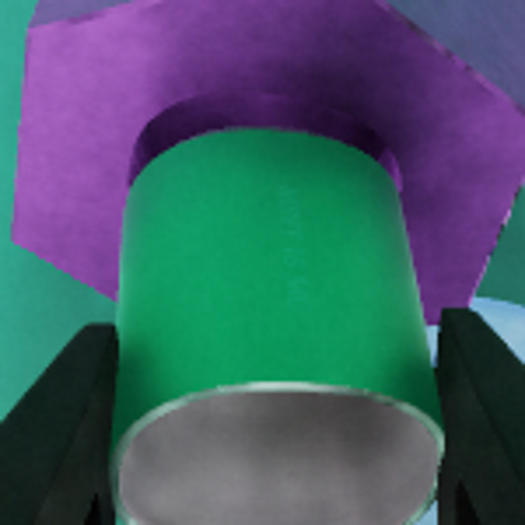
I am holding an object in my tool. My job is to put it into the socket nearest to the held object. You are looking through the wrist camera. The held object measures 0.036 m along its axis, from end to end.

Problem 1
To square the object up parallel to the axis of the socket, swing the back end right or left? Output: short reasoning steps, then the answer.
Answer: Leading end at [259, 196]
30 mm back along its center line: [275, 427]
If it were straight, that would be at [236, 424]
The difference has a component of 38.9 px right
At about 10.7 px/mm, that's 38.9 / 10.7 = 3.6 mm
Its back end leans asin(3.6 / 30) = 7° that way, so its leading end points left
Answer: Left

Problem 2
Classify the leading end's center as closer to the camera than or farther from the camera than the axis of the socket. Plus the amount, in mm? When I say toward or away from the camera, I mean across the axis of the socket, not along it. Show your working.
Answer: Leading end at [259, 196], socket at [262, 190]
Gap along the axis ≈ 2.7 mm
Pushed straight in, it lands at [261, 180]
Its miss has a component of 9.9 px closer to the camera
Scale that way ≈ 6.24 px/mm
Offset = 9.9 / 6.24 = 1.6 mm
Answer: 1.6 mm closer
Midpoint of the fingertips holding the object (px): [276, 367]
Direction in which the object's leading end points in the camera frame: [-0.05, -0.61, 0.79]
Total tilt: 7°
